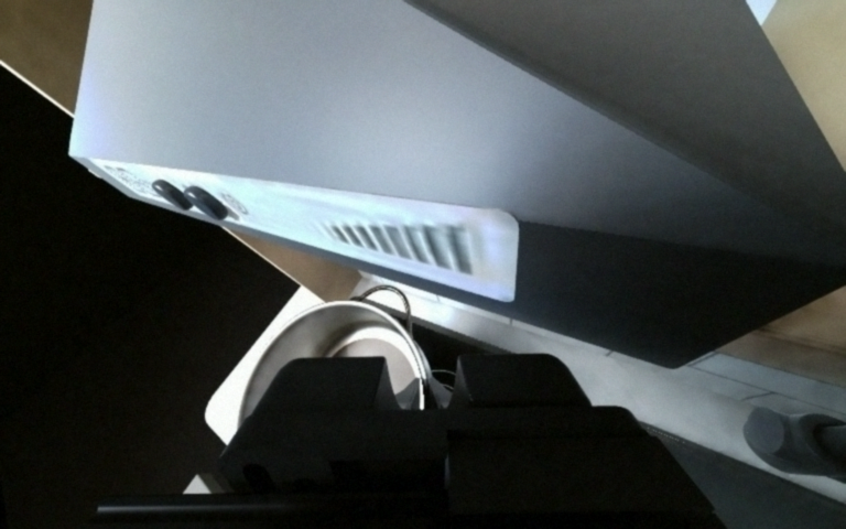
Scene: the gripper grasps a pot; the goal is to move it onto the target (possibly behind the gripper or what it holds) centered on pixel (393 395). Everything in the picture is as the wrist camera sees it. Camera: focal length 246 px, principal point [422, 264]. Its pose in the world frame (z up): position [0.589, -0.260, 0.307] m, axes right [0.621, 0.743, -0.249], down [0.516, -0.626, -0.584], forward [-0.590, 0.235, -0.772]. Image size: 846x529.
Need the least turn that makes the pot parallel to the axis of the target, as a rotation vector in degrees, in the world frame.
[-7, -11, 0]
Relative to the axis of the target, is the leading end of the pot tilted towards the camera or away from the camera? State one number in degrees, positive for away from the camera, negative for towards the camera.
7
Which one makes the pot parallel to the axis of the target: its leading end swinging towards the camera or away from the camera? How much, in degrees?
Towards, 7°
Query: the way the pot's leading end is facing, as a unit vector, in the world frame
[-0.20, 0.12, -0.97]
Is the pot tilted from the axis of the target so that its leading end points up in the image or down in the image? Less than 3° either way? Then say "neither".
Up
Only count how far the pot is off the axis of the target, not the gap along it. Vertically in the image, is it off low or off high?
Low
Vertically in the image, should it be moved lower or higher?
Higher
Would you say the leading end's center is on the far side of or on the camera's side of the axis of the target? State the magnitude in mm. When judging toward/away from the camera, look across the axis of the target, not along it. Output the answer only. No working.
Camera's side, 23 mm
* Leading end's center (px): [364, 395]
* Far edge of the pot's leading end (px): [313, 372]
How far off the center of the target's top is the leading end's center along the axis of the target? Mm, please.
Can't tell exactly from this far: about 99 to 133 mm. A closer look would help.
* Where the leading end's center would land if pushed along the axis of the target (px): [407, 412]
